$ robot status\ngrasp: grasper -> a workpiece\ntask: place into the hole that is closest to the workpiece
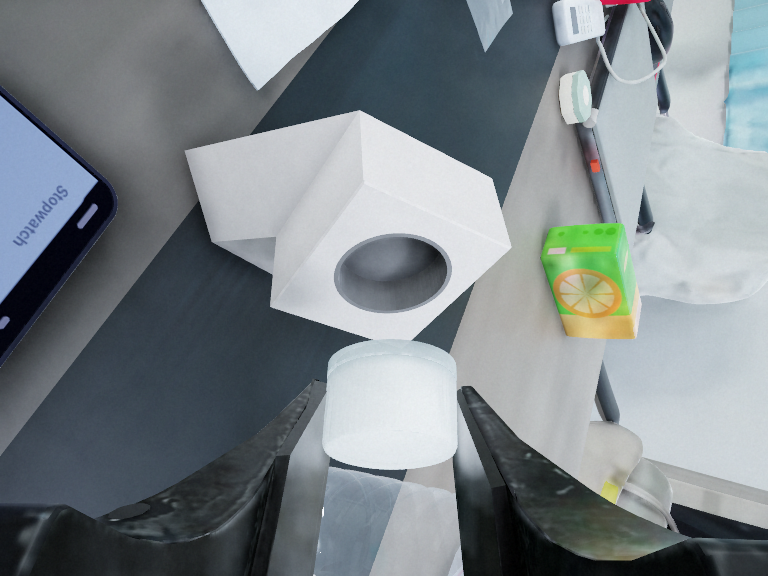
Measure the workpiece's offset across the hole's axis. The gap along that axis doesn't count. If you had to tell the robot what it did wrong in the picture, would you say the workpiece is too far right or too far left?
I'd say it's too far left.

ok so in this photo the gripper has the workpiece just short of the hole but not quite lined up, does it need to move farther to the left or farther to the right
farther to the right

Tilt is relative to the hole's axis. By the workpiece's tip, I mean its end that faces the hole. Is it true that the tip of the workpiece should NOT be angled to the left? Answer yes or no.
no

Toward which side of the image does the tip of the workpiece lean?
Right

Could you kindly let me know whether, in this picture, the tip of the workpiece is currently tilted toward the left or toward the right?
The tip is tilted toward the right.

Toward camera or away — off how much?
6.9 mm toward the camera.

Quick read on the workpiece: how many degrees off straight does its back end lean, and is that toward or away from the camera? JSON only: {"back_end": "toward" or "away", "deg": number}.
{"back_end": "away", "deg": 8}

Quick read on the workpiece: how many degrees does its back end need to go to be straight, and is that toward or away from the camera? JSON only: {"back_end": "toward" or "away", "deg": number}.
{"back_end": "toward", "deg": 8}
